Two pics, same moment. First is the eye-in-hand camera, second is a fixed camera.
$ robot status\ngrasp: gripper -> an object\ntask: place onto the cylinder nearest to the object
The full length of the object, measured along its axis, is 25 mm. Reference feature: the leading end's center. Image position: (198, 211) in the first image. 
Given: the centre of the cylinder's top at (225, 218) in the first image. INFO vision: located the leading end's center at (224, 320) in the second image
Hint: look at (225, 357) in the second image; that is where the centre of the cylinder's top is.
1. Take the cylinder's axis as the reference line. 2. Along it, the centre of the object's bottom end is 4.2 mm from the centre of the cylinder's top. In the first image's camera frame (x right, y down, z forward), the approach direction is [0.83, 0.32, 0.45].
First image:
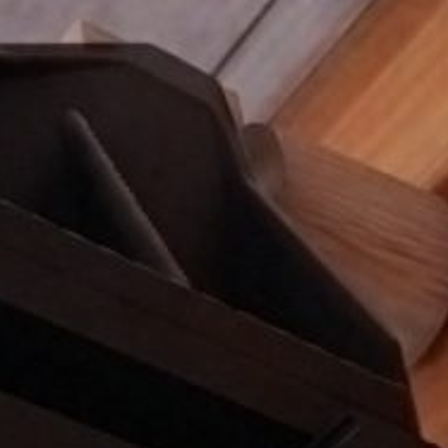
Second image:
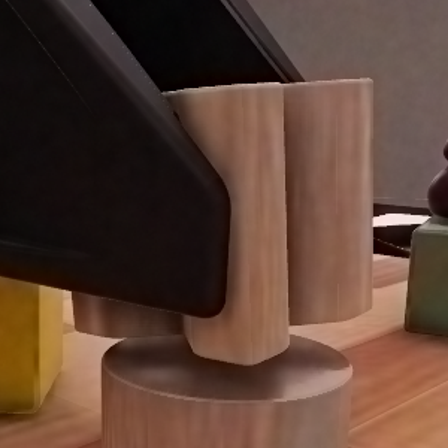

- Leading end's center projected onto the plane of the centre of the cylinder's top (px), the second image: (222, 355)
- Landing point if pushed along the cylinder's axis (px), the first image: (225, 221)
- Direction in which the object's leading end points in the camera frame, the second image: [0.07, 0.96, 0.25]
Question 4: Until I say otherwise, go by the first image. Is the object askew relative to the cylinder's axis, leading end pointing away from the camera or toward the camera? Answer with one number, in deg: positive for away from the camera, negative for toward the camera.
4
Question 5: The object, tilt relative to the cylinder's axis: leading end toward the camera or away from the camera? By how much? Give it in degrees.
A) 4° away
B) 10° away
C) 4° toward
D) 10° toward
A
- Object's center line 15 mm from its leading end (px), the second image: (217, 186)
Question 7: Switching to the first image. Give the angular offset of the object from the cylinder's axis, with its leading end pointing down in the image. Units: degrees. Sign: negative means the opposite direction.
1
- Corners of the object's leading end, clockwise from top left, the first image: (238, 88), (267, 222), (157, 336), (139, 201)
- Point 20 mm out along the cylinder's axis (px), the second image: (231, 178)
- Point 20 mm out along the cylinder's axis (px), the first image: (94, 167)
